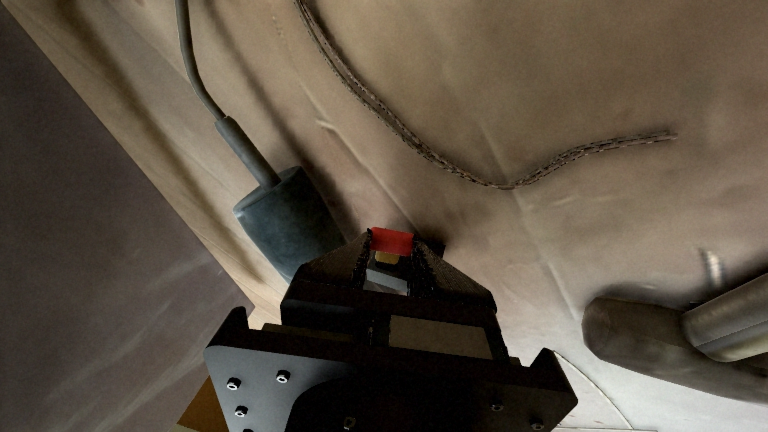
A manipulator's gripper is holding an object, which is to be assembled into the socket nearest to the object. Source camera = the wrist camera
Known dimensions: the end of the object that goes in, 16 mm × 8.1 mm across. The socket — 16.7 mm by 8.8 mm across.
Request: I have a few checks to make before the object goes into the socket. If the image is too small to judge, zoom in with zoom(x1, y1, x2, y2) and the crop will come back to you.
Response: zoom(340, 210, 440, 310)
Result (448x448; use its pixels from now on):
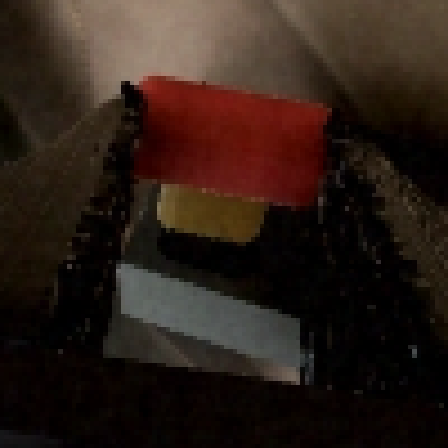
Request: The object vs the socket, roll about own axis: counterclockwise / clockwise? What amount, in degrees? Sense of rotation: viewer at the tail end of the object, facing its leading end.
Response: 12° counterclockwise
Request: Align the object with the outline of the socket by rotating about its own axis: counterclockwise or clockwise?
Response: Clockwise
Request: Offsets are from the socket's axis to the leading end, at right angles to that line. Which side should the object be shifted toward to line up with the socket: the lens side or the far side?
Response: the far side
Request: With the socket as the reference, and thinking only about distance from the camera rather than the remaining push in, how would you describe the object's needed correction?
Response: Further from the camera
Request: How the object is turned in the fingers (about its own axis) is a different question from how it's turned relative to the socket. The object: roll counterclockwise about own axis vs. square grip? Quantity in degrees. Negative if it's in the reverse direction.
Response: -2
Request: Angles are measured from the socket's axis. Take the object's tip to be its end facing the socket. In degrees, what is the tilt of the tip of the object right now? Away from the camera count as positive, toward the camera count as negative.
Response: +5°
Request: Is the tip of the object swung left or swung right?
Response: It's swung left.
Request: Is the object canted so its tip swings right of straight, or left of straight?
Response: Left
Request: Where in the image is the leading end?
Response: (208, 220)
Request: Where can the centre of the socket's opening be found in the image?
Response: (209, 245)
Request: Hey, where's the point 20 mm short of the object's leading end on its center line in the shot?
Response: (224, 155)
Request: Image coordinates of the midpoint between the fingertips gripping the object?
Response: (227, 143)
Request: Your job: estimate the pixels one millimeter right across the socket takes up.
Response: 6.1
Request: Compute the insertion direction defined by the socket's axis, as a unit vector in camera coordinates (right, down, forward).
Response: [-0.01, 0.67, 0.74]
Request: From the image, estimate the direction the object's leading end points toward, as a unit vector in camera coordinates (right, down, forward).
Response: [-0.11, 0.59, 0.80]
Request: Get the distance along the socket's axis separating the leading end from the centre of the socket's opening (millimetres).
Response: 10.6
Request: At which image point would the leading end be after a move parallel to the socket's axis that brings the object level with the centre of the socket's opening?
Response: (207, 256)
